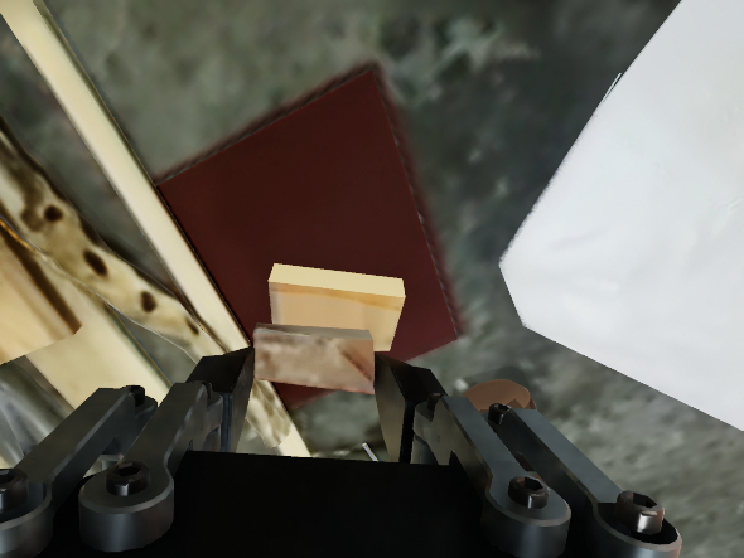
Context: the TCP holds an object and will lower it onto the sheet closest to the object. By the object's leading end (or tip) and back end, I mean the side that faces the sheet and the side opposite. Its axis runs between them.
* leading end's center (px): (315, 352)
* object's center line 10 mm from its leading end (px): (315, 361)
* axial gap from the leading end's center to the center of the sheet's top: 37.6 mm
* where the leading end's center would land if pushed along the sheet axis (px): (321, 301)
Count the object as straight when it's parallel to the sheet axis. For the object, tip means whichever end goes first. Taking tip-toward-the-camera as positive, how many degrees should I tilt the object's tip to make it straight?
18 degrees
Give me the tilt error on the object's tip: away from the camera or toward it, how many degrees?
Away from the camera, 18°
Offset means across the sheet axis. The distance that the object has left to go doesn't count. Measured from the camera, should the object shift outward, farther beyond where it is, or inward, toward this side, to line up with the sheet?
Inward
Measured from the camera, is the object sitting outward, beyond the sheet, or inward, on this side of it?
Outward
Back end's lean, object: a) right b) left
a
